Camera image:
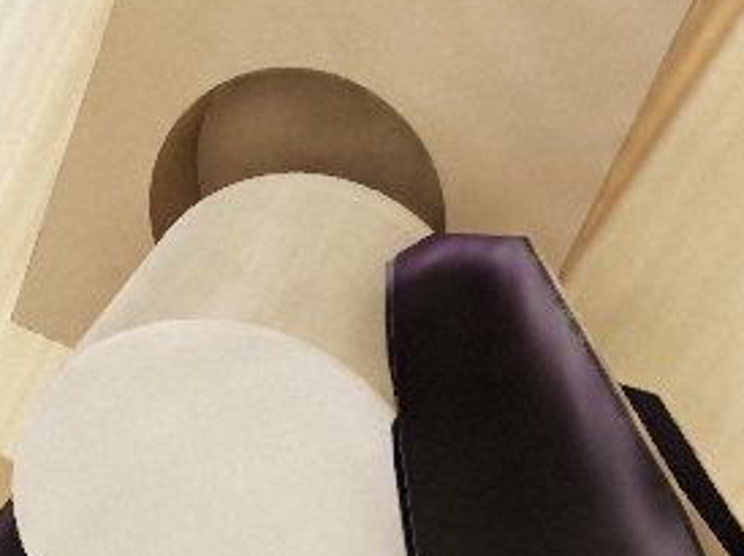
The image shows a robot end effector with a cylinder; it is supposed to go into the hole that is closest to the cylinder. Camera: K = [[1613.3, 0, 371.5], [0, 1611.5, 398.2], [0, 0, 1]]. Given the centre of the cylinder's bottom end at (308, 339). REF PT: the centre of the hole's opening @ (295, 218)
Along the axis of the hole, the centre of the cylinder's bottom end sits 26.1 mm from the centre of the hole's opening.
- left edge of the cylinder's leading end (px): (139, 329)
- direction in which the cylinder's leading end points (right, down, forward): [0.15, -0.43, 0.89]
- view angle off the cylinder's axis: 26 degrees
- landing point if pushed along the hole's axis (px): (361, 243)
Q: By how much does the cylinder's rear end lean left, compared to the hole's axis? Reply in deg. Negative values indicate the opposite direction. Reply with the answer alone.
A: 0
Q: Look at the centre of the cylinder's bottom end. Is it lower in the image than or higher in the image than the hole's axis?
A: lower
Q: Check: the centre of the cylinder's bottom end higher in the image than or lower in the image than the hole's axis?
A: lower
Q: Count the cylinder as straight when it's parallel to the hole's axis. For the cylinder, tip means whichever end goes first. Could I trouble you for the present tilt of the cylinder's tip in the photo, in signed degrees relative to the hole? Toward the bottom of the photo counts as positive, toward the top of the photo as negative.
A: -3°
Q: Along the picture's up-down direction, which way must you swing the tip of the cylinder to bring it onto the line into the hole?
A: Downward
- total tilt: 3 degrees
